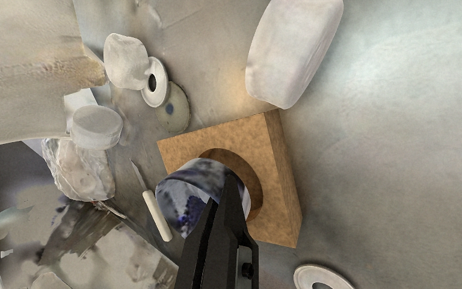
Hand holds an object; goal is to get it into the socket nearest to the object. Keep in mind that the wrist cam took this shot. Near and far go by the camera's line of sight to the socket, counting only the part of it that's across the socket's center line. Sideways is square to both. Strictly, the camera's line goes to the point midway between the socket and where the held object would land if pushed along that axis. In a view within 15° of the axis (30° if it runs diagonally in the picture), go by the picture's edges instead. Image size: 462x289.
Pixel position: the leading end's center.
(215,189)
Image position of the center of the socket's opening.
(224,187)
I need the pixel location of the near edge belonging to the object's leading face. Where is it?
(236,171)
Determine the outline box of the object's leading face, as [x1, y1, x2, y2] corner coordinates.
[184, 156, 251, 218]
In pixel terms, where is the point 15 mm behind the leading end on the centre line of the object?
(204,204)
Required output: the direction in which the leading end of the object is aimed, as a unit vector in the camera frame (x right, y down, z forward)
[0.43, -0.43, 0.79]
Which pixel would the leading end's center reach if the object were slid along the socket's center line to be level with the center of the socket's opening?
(221,184)
